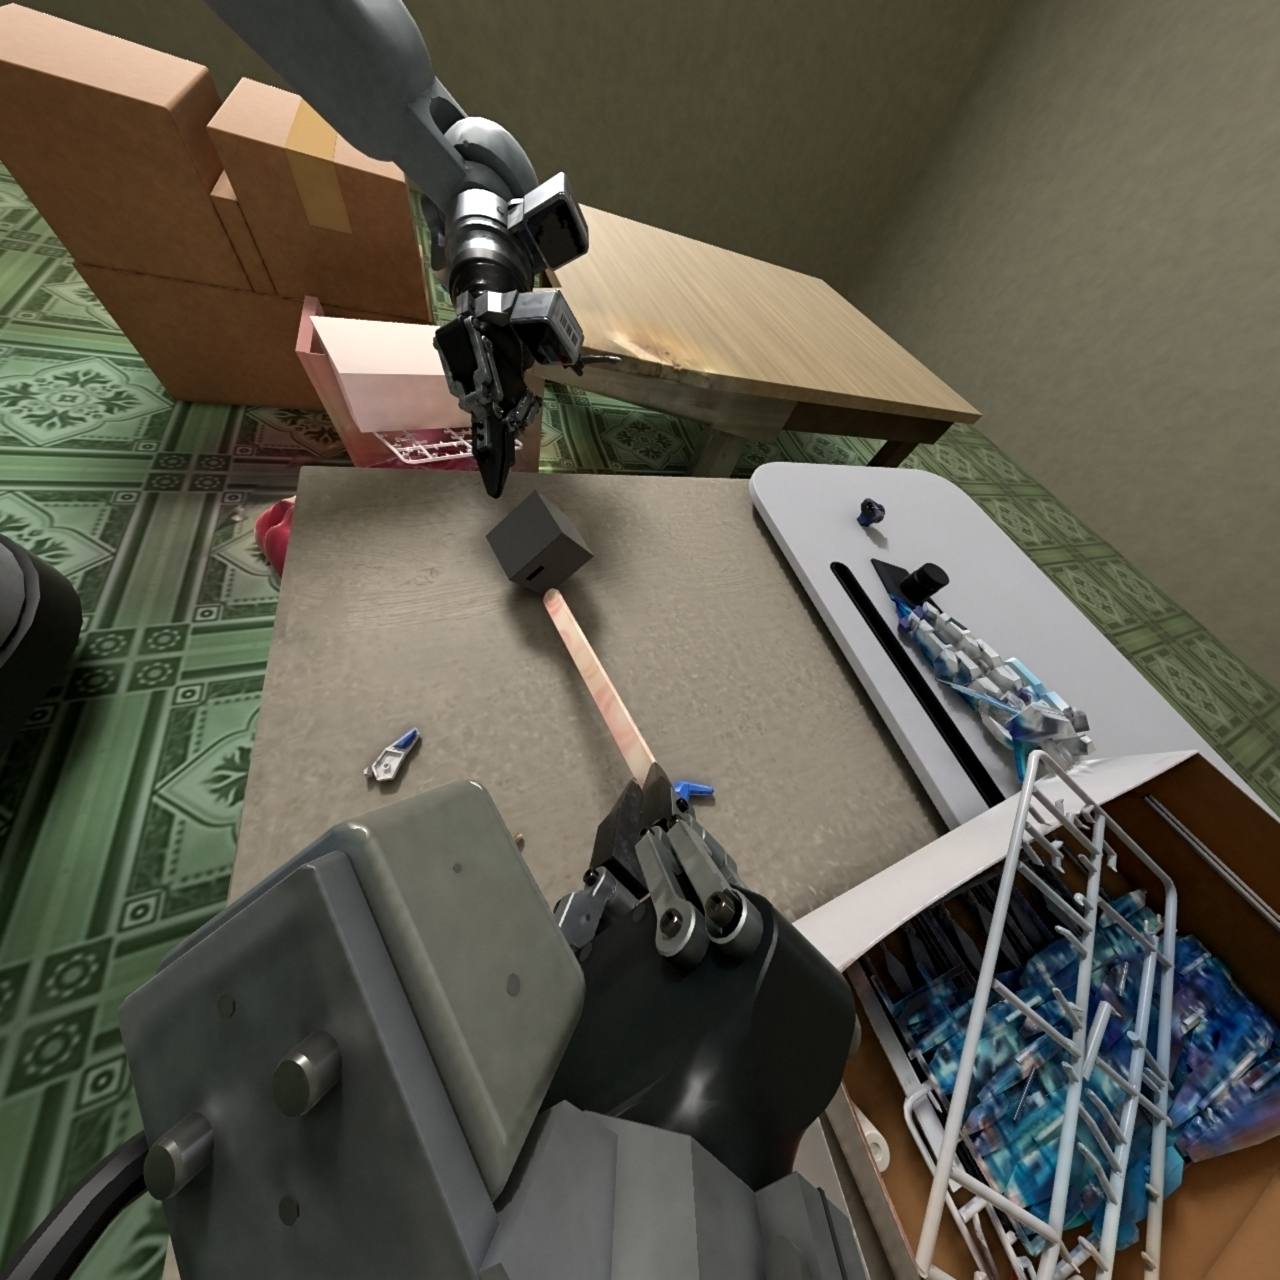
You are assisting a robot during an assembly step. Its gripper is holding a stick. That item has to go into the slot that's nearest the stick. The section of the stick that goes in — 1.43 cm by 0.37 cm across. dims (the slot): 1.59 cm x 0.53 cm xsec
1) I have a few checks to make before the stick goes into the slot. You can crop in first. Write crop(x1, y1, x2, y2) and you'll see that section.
crop(500, 540, 610, 650)
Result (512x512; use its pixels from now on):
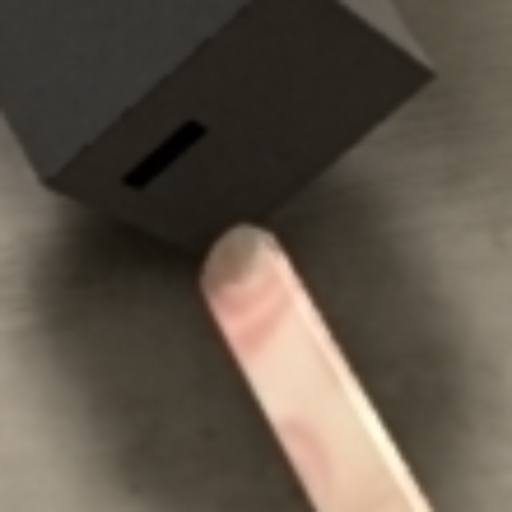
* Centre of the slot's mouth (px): (164, 155)
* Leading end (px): (226, 244)
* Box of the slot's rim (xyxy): [118, 118, 210, 191]
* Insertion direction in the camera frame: [-0.51, -0.79, 0.33]
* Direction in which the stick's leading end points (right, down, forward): [-0.47, -0.68, 0.57]
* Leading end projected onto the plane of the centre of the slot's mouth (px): (181, 166)
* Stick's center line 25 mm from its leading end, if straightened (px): (296, 365)
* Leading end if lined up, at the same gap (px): (209, 234)
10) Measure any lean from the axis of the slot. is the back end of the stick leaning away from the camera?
no
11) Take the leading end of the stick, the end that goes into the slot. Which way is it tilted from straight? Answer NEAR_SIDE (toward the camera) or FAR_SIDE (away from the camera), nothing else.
FAR_SIDE
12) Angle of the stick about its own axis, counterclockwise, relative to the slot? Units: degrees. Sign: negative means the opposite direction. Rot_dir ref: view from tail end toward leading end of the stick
5
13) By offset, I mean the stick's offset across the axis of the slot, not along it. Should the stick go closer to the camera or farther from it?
Closer
